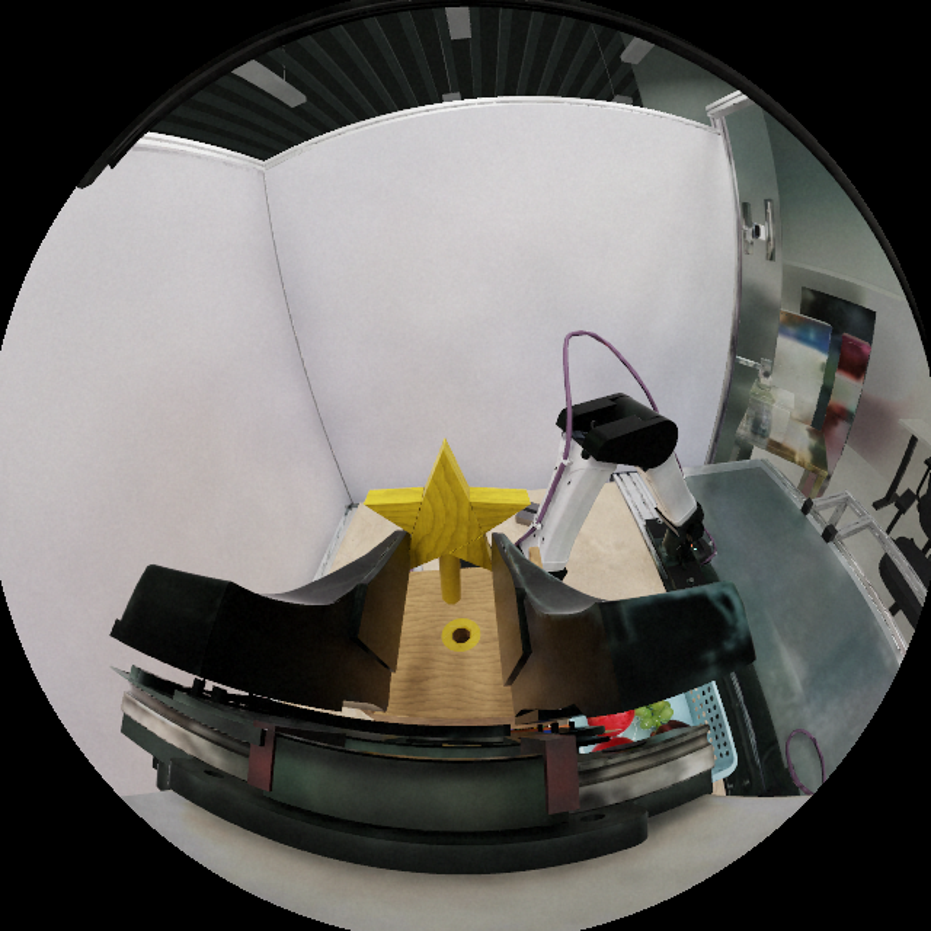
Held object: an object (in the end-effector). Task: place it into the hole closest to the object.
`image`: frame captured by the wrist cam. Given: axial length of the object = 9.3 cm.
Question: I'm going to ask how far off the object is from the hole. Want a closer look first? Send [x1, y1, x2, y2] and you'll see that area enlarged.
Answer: [380, 530, 530, 680]
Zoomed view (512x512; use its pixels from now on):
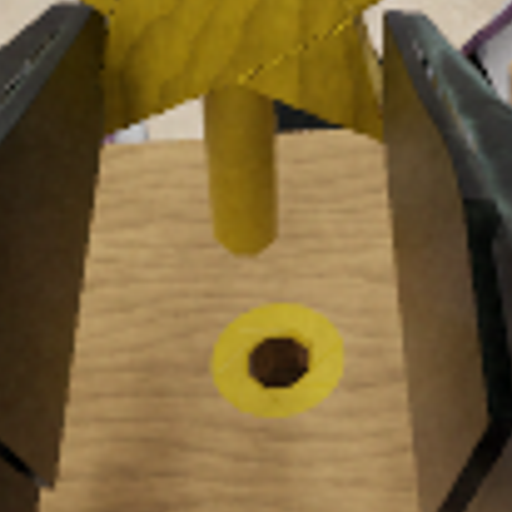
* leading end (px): (246, 238)
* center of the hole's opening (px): (277, 359)
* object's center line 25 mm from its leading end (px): (240, 133)
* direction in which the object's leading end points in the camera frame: [0.01, 0.87, 0.49]
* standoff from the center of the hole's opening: 33.7 mm
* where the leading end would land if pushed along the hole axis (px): (276, 338)
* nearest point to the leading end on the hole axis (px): (246, 261)
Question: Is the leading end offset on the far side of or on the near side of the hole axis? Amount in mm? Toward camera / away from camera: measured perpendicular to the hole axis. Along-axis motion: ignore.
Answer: 4.4 mm to the far side
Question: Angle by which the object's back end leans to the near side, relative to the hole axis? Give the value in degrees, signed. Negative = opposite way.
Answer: -1
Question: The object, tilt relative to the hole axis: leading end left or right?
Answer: left
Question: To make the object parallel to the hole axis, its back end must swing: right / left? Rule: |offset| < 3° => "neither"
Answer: left
